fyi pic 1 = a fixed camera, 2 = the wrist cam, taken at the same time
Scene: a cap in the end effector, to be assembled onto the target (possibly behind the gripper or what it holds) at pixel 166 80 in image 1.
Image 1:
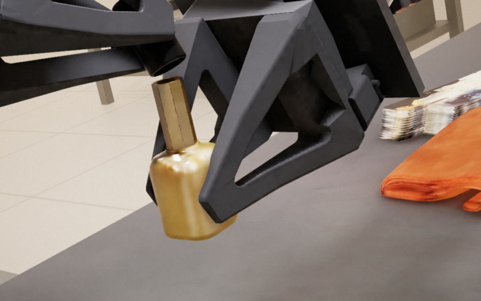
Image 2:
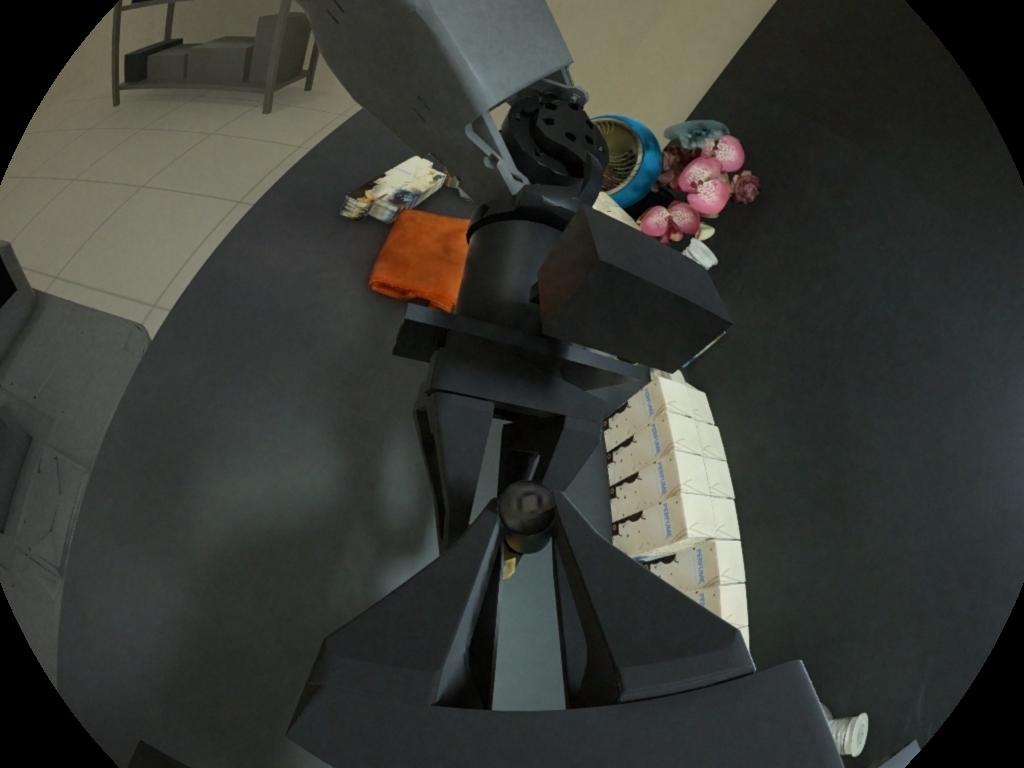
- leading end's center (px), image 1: (168, 67)
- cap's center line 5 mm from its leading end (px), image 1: (162, 55)
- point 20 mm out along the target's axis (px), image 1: (154, 28)
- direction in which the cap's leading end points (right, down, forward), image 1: [0.51, 0.86, -0.06]
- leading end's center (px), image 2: (528, 531)
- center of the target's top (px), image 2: (519, 538)
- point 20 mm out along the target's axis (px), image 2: (547, 526)
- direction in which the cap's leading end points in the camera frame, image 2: [0.05, 0.59, 0.81]
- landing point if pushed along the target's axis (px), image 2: (522, 534)
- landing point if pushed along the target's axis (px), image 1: (171, 79)
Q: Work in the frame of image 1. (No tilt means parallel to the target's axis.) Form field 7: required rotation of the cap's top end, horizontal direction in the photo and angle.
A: Right, 17.0°
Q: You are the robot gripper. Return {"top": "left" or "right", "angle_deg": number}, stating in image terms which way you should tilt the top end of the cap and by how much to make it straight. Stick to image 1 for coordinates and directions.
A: {"top": "right", "angle_deg": 17.0}
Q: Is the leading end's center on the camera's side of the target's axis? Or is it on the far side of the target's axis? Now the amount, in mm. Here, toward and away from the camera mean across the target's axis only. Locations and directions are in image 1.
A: far side, 0.3 mm
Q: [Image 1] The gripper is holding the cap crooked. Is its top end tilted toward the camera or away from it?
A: away
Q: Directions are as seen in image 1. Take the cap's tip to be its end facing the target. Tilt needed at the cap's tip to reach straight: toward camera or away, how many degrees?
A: Away, 21.0°
